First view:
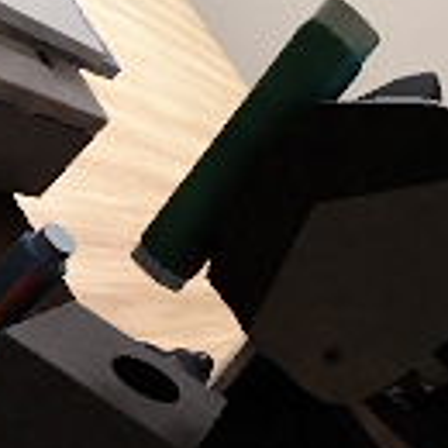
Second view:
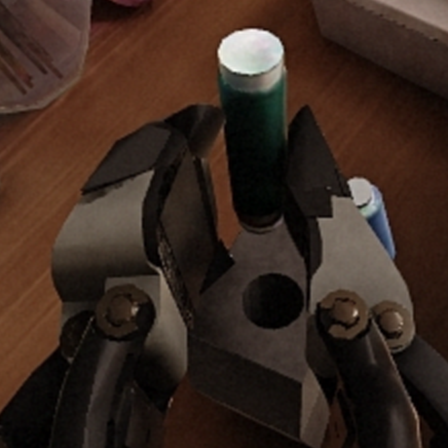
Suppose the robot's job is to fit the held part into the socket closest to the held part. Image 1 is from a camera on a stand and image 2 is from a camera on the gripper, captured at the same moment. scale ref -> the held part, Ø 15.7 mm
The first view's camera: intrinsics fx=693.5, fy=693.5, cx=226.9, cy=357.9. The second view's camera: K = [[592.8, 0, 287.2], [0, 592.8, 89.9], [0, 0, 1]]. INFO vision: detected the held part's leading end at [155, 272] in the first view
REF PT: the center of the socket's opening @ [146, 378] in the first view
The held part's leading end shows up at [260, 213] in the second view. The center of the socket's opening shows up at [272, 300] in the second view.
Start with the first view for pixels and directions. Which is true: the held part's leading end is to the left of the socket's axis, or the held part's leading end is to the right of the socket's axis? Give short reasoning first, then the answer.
Leading end at [155, 272], socket at [146, 378]
Gap along the axis ≈ 27.0 mm
Pushed straight in, it lands at [102, 365]
Its miss has a component of 44.9 px to the left
Scale that way ≈ 4.09 px/mm
Offset = 44.9 / 4.09 = 11.0 mm
Answer: Left

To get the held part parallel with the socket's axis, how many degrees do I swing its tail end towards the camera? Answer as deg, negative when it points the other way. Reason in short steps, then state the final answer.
If it were straight, the held part would be seen about 74° from end-on
It's seen about 77° from end-on
Its tail end leans 77 - 74 = 3° further from the camera, so its leading end points nearer to the camera
Answer: 3

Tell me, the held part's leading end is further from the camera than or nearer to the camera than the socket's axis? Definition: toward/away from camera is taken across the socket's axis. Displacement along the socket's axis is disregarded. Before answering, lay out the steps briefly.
The first view: leading end at [155, 272], socket at [146, 378]
The second view: leading end at [260, 213], socket at [272, 300]
Let g be the gap along the axis, d the offset away from the first view's camera, and s the offset to the right in the first view
s ≈ -11.0 mm
In the first view it looks 21.9 mm out along the axis: 0.92 g + 0.4 d + 0.01 s = 21.9
In the second view it looks -2.8 mm across the axis (right is positive): 0.95 d - 0.31 s = -2.8
Solving: g = 26.8 mm, d = -6.5 mm
Answer: Nearer
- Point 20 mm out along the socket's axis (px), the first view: [185, 313]
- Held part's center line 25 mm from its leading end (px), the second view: [257, 164]
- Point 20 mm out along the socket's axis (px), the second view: [271, 262]
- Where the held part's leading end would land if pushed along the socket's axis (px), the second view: [262, 266]
